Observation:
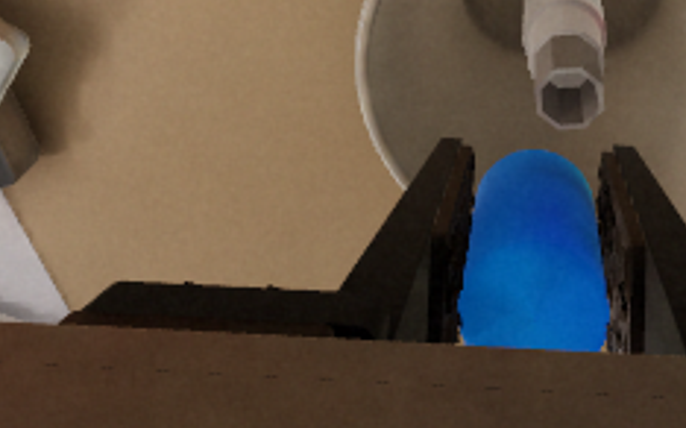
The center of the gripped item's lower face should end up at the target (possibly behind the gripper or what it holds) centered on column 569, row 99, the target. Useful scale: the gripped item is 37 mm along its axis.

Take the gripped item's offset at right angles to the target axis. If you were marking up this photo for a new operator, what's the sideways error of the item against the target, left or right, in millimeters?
Left, 9 mm
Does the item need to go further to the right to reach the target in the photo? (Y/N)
Y
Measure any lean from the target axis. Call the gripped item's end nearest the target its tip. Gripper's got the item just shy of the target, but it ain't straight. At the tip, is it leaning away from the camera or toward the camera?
Away
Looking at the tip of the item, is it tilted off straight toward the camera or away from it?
Away
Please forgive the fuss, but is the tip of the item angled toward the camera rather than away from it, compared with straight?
No
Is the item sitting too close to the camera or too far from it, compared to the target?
Too close
